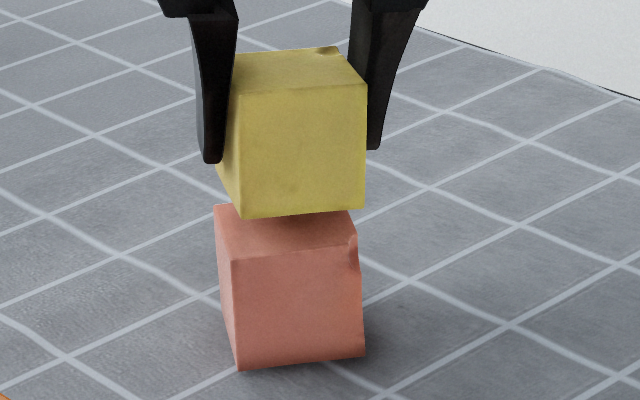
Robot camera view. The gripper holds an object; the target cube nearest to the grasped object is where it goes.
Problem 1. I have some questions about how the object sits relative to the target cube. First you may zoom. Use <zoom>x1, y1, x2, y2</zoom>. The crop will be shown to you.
<zoom>150, 20, 440, 310</zoom>
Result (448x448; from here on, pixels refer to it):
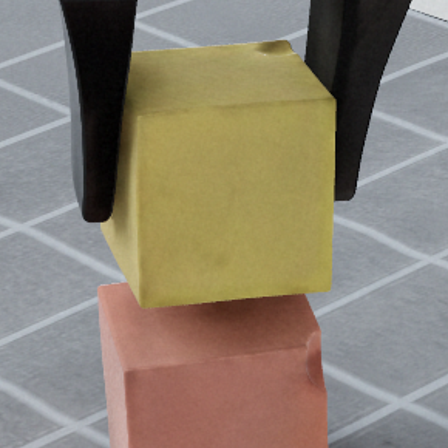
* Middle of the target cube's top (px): (209, 311)
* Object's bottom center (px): (214, 261)
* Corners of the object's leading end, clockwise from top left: (98, 229), (282, 216), (334, 294), (139, 310)
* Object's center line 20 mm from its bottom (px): (216, 154)
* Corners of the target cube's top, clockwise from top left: (95, 281), (290, 256), (330, 343), (123, 370)
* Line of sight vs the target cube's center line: 63°
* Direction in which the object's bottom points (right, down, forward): [-0.03, 0.91, 0.40]
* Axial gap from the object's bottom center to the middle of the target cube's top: 8.0 mm
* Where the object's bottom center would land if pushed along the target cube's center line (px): (216, 302)
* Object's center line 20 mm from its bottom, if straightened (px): (207, 156)
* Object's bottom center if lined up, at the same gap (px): (207, 270)

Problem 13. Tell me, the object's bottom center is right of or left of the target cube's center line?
Right

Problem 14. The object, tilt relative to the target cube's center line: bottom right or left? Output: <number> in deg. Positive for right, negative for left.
-5

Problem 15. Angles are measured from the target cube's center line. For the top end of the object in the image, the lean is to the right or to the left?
right

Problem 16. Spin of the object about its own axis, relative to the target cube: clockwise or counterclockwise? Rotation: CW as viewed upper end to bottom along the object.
Counterclockwise

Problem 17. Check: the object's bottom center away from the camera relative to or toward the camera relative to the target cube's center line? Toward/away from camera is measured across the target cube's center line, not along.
Away

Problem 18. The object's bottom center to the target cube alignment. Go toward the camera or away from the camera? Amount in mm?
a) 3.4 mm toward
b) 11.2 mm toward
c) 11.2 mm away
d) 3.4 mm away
a

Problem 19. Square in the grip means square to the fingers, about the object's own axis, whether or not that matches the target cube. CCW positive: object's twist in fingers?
+6°

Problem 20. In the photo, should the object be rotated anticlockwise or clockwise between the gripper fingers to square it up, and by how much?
It should be rotated 6° clockwise between the fingers.

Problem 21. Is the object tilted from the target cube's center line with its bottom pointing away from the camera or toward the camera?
Toward

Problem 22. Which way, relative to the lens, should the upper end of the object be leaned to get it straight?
Toward the lens
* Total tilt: 5°
